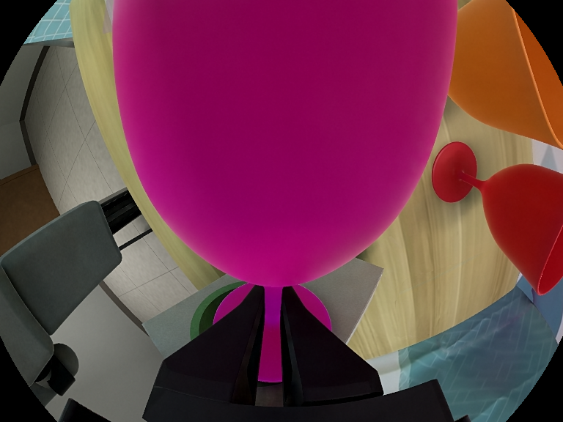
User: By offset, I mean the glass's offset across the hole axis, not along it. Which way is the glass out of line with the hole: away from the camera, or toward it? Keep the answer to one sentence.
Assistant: It is out of line toward the camera.

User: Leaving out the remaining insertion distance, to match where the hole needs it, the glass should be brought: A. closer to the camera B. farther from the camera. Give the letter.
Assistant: B

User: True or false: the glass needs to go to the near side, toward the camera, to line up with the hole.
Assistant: False

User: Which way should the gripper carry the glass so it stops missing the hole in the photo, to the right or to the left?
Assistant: It should carry it to the left.

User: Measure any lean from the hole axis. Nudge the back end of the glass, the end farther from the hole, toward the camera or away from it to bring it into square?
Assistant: Away from it

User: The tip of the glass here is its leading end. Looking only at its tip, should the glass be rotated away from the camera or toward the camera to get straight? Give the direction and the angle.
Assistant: Toward the camera, 10°

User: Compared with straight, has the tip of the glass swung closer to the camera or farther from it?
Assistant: farther
